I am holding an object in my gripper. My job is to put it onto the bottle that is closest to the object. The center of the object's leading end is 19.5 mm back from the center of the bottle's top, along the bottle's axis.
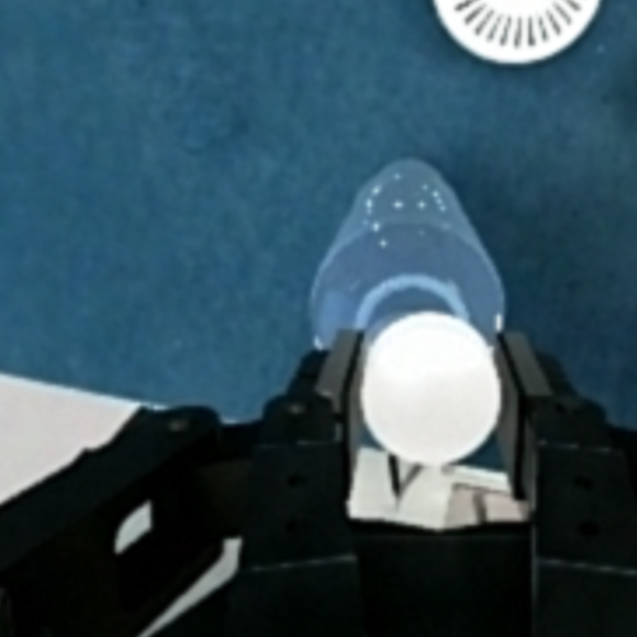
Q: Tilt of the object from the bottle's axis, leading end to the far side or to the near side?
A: far side
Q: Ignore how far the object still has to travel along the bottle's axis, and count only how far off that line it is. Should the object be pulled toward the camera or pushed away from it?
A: pulled
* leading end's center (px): (429, 377)
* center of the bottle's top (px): (412, 332)
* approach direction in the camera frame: [-0.03, -0.19, 0.98]
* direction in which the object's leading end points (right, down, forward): [-0.02, -0.09, 1.00]
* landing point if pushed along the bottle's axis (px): (427, 347)
